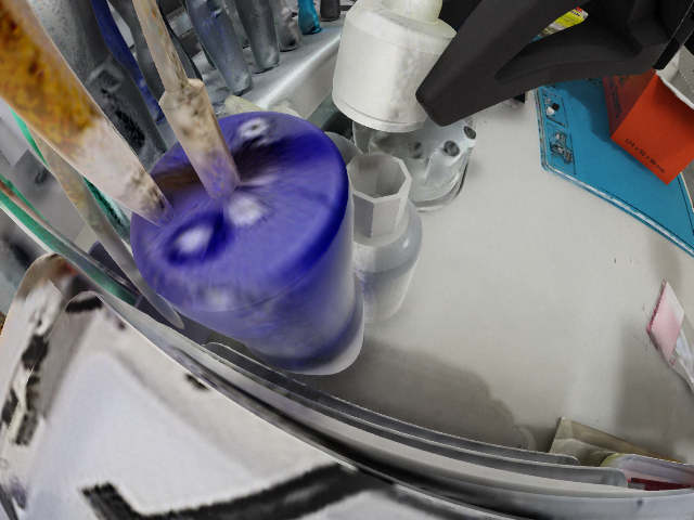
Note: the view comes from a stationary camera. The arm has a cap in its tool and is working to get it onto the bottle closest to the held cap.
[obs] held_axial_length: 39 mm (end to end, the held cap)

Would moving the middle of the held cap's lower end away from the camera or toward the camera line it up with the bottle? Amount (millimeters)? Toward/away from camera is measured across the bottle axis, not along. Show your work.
Bottom at (380, 101), bottle at (377, 175)
Gap along the axis ≈ 19.3 mm
Pushed straight on, it lands at (376, 158)
Its miss has a component of 16.7 px away from the camera
Scale that way ≈ 2.76 px/mm
Offset = 16.7 / 2.76 = 6.1 mm
Answer: Toward, 6.1 mm
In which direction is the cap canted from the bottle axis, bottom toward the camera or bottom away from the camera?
Toward
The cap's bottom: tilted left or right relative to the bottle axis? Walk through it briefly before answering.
Bottom at (380, 101)
20 mm back along its center line: (408, 22)
If it were straight, that would be at (386, 20)
The difference has a component of 21.7 px right
At about 5.41 px/mm, that's 21.7 / 5.41 = 4.0 mm
Its rear end leans asin(4.0 / 20) = 12° that way, so its bottom points left
Answer: Left
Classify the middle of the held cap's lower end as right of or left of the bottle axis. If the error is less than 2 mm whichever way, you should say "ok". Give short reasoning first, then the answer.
Bottom at (380, 101), bottle at (377, 175)
Gap along the axis ≈ 19.3 mm
Pushed straight on, it lands at (376, 158)
Its miss has a component of 2.9 px left
Scale that way ≈ 3.77 px/mm
Offset = 2.9 / 3.77 = 0.8 mm
Answer: ok
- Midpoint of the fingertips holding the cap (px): (388, 81)
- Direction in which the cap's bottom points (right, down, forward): [-0.19, 0.45, 0.87]
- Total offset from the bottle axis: 6.1 mm
